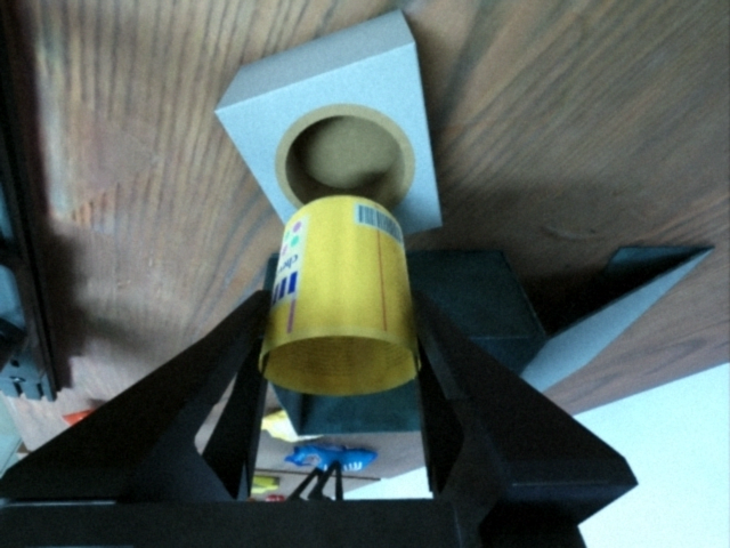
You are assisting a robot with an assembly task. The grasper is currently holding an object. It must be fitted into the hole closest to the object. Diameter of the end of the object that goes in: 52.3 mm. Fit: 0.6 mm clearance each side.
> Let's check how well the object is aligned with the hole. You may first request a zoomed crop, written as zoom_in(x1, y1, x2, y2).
zoom_in(170, 80, 540, 450)
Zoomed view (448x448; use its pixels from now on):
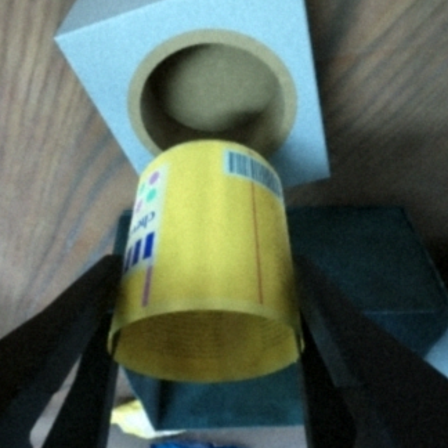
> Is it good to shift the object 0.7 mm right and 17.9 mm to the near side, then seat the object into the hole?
Not yet. Tilt the object's tail end 4 degrees to the near side, pivoting on its leading end. Then make that move, and slide it straight in.
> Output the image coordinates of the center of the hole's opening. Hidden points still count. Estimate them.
[213, 114]
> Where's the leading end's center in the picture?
[210, 186]
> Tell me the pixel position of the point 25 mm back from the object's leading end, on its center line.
[209, 241]
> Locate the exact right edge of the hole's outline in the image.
[284, 115]
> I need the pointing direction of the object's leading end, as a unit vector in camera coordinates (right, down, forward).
[-0.02, -0.80, 0.61]
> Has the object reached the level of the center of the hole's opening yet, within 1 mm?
no
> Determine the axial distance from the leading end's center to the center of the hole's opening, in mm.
20.3 mm
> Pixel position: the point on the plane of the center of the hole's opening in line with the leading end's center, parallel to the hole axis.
[211, 153]
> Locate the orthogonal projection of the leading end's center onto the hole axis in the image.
[212, 147]
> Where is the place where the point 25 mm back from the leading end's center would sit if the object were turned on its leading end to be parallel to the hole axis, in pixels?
[210, 237]
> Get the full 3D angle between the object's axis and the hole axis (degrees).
4 degrees
